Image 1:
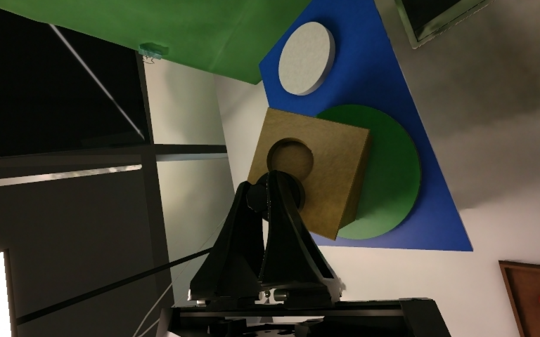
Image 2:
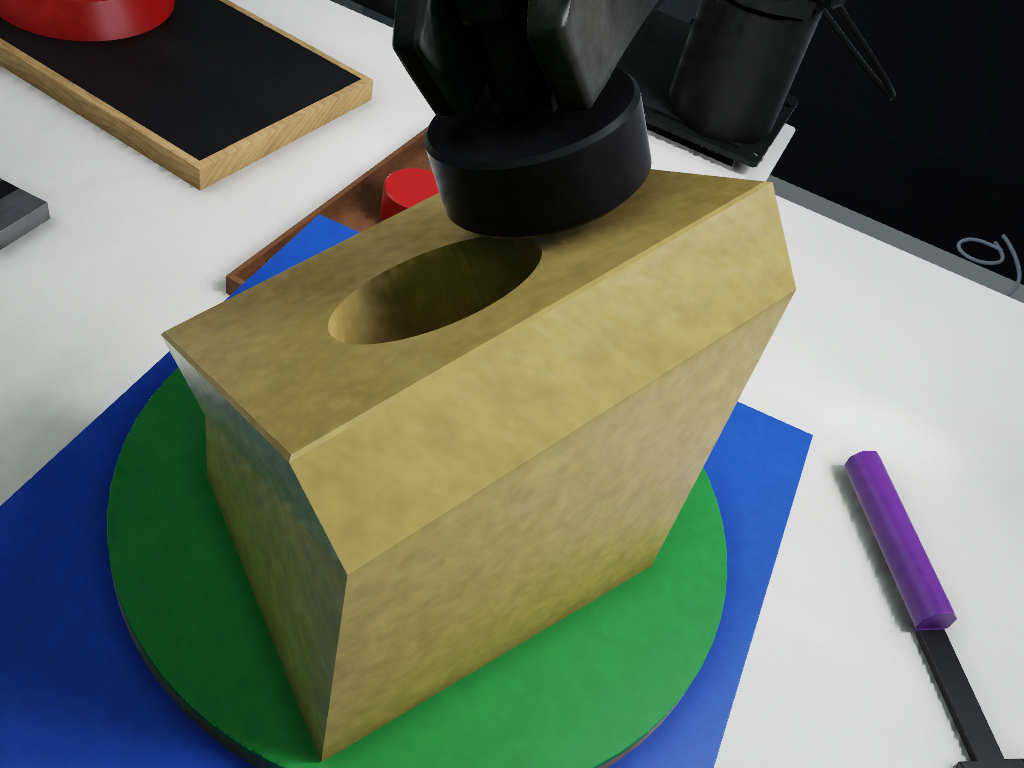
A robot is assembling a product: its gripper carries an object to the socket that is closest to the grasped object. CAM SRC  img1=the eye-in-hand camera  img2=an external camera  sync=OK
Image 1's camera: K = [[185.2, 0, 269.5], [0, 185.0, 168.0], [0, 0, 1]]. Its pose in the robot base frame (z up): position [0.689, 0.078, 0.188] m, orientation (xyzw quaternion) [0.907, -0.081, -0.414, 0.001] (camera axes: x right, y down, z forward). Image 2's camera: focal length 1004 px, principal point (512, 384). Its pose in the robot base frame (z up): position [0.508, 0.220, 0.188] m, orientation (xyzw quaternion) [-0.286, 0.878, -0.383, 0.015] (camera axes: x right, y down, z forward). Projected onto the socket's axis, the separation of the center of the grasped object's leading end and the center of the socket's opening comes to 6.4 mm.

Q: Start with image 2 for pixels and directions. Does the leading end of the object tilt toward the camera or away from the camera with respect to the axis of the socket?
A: Away

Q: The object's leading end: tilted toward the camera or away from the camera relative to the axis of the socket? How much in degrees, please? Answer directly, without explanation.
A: Away, 12°

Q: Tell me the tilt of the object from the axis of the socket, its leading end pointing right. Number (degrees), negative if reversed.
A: -3

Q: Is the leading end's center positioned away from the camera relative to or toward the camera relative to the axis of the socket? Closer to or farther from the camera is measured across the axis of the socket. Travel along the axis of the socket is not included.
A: Away

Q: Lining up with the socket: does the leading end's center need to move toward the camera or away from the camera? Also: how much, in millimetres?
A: Toward, 16.3 mm
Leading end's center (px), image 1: (282, 196)
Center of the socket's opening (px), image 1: (289, 160)
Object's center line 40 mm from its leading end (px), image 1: (260, 197)
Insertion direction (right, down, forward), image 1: [0.25, 0.03, 0.97]
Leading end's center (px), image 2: (546, 182)
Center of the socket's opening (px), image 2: (433, 285)
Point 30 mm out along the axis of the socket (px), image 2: (373, 134)
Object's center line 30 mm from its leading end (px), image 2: (512, 36)
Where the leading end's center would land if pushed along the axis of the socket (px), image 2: (556, 212)
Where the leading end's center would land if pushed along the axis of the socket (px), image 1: (283, 195)
